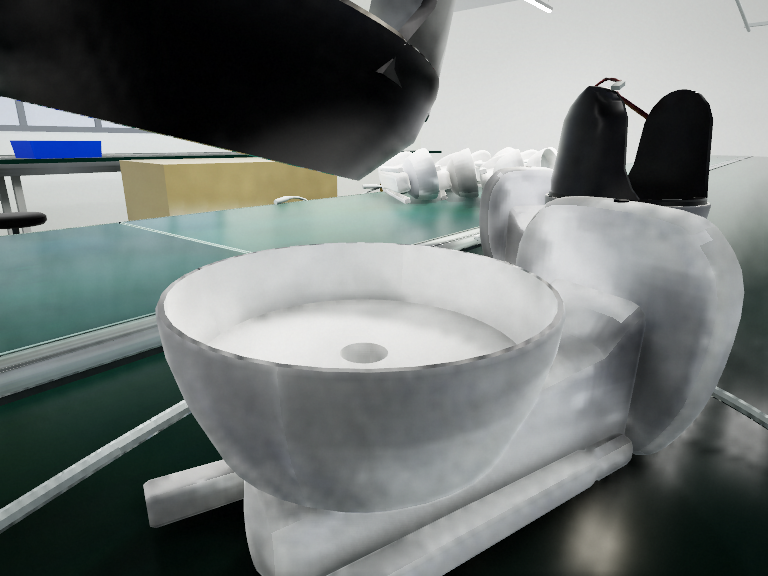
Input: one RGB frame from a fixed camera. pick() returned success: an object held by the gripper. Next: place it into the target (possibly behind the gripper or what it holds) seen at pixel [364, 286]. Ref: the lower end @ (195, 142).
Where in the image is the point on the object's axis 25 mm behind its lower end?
(215, 2)
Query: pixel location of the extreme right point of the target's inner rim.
(533, 277)
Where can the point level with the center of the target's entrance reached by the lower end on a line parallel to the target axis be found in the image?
(212, 303)
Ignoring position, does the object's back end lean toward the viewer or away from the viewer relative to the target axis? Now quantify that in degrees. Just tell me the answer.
away, 3°
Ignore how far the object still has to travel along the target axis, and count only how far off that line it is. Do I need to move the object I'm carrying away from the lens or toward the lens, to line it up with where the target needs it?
I need to move it away from the lens.
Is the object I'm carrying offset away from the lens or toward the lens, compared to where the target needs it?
It's offset toward the lens.
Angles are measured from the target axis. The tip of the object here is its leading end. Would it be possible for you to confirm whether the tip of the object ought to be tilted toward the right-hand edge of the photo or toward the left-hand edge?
It ought to be tilted toward the right-hand edge.
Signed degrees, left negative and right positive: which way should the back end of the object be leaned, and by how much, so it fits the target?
-13°
